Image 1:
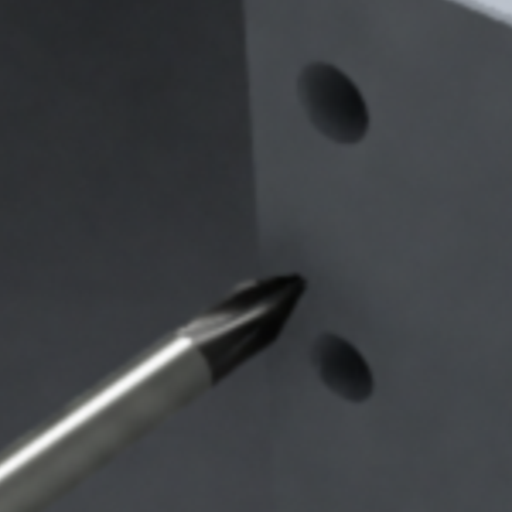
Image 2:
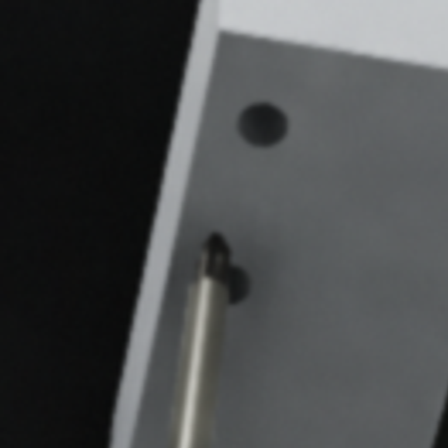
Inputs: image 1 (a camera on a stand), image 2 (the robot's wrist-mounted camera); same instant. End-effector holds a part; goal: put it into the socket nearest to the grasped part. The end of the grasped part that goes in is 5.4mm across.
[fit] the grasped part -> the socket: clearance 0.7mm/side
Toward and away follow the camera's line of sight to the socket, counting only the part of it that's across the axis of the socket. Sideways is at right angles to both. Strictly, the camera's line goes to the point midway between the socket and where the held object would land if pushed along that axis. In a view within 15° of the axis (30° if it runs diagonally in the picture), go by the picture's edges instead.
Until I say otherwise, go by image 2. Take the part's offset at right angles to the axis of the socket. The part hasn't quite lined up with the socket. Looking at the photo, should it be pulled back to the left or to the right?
It should be pulled back to the right.
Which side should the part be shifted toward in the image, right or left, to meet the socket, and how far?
Right, 1.6 mm
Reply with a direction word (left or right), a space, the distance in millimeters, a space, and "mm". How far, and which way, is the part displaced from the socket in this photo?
left 1.6 mm
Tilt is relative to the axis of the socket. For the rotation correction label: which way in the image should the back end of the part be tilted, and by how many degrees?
Right, 4°
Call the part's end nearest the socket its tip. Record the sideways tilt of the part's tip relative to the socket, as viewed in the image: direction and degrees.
Right, 4°
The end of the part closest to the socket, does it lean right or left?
It leans right.
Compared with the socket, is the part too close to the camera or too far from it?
Too close
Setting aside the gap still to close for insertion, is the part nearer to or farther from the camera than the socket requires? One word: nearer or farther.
nearer
